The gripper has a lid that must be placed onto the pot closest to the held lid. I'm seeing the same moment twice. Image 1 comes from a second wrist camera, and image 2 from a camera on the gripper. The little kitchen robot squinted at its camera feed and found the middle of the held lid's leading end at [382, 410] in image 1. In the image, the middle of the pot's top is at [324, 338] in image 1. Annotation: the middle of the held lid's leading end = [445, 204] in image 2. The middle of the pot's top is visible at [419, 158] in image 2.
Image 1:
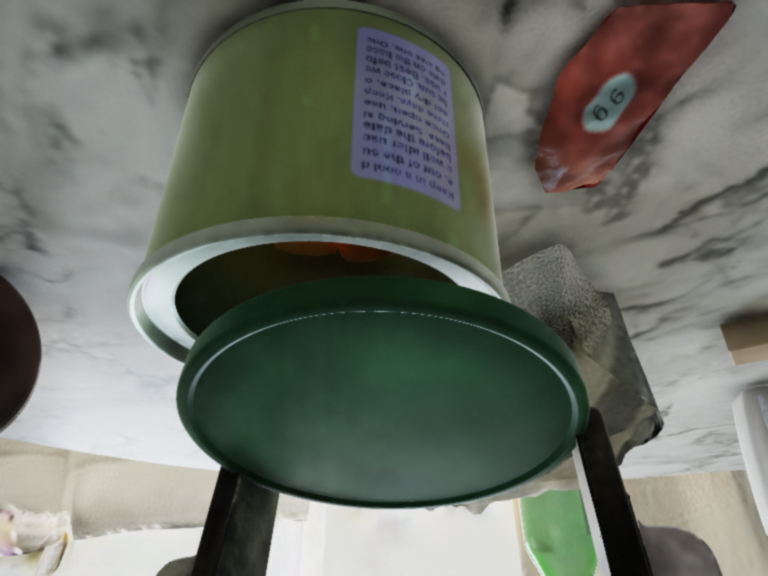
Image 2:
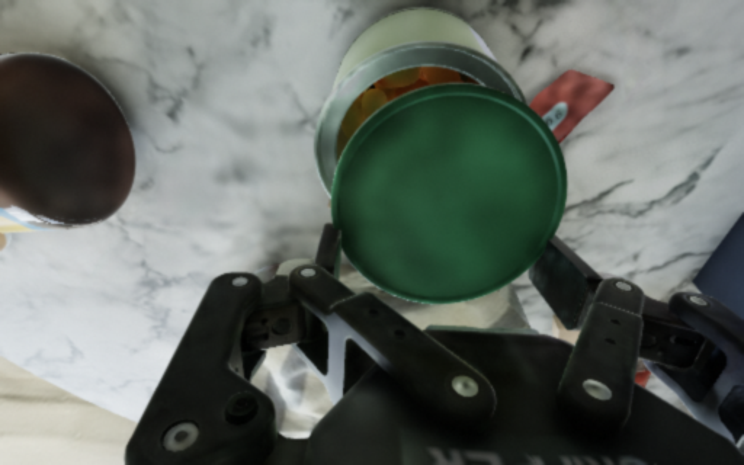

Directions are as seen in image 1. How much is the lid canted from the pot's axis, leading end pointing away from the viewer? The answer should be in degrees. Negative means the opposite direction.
14
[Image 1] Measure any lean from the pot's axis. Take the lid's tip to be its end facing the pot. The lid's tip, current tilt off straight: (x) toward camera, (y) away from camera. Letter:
y
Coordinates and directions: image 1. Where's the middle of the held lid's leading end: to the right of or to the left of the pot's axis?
Right
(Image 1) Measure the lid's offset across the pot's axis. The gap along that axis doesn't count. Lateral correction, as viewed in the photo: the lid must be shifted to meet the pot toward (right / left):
Left
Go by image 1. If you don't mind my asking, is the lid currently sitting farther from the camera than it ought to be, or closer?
farther
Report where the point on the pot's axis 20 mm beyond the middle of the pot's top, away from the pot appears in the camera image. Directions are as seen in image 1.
[319, 423]
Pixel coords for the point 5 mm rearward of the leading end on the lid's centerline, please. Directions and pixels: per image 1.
[382, 429]
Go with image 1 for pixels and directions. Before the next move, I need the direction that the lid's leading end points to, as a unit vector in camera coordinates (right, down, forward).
[0.02, -0.72, 0.69]
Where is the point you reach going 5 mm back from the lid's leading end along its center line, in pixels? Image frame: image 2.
[448, 209]
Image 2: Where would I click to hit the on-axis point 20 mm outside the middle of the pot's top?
[422, 186]
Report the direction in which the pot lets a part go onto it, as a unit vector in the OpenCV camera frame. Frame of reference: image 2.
[0.04, -0.65, 0.76]
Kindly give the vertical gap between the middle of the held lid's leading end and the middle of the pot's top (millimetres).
15.0 mm
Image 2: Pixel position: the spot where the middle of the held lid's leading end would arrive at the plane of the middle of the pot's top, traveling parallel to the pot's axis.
[441, 182]
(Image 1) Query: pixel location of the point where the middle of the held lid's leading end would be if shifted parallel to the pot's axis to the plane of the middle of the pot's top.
[382, 349]
